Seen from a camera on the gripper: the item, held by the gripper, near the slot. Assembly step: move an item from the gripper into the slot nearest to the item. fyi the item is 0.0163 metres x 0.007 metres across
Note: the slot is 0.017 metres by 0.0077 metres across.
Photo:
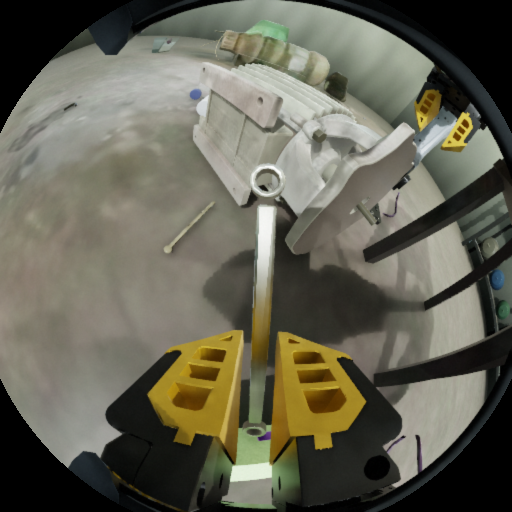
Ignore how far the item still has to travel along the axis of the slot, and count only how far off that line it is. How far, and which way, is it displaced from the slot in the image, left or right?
11.0 mm left
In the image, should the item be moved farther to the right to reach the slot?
Yes
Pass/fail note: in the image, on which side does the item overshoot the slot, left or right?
Left
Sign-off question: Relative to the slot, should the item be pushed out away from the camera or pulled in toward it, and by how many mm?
Out away from the camera, 6.3 mm
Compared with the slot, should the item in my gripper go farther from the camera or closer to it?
It should go farther from the camera.
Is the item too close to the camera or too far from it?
Too close
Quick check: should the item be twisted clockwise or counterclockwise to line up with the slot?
counterclockwise
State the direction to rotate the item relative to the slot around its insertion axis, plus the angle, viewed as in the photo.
counterclockwise, 12°
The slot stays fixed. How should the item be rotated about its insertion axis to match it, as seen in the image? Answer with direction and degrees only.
counterclockwise 12 degrees
